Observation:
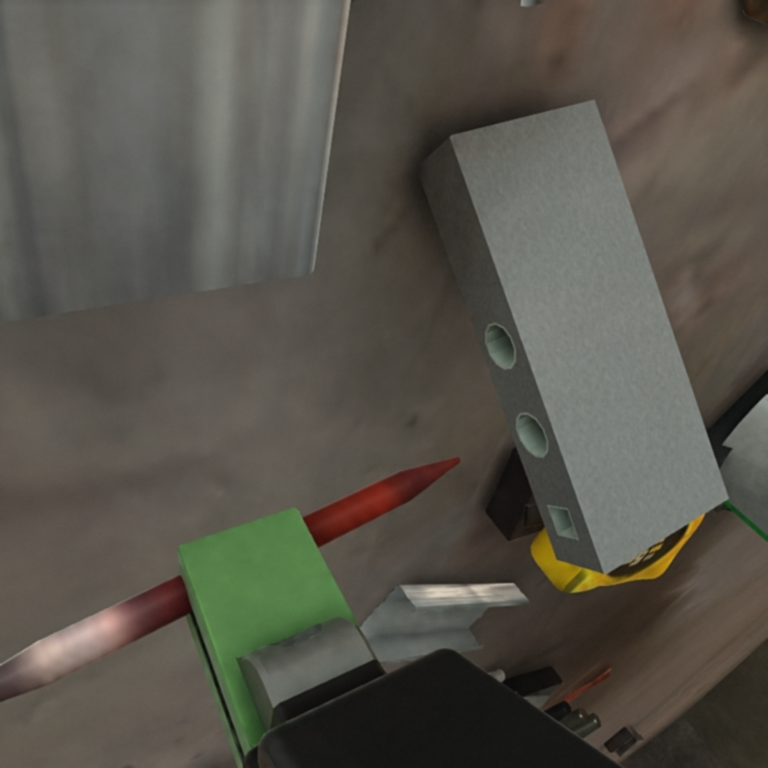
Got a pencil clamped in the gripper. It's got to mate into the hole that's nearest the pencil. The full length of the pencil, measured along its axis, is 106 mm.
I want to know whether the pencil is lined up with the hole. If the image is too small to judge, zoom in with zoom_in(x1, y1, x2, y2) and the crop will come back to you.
zoom_in(350, 320, 590, 560)
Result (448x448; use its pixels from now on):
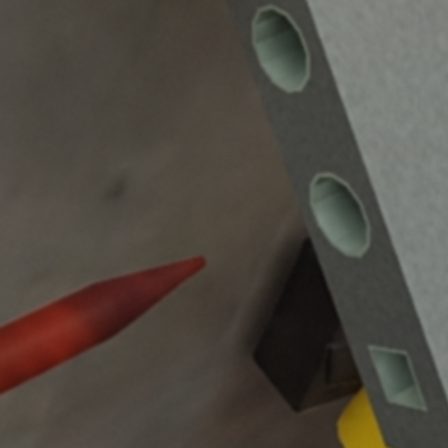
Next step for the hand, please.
Swing the pencil's tail end 12 deg further from the camera, pivoting on its leading end. Move the pencil 2.3 mm toward the bottom of the picture and 2.4 mm nearer to the camera. Then push it straight in.
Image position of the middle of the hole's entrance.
(339,214)
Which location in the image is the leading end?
(204,259)
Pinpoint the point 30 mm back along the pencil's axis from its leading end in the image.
(20,350)
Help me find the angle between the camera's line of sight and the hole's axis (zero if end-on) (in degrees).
59 deg
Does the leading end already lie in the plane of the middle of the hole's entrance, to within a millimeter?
No
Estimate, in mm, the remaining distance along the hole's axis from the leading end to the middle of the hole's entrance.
19.6 mm
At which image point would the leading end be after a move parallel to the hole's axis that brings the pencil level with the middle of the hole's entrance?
(322,203)
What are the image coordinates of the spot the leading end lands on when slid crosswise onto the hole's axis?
(219,272)
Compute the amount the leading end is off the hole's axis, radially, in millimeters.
3.3 mm
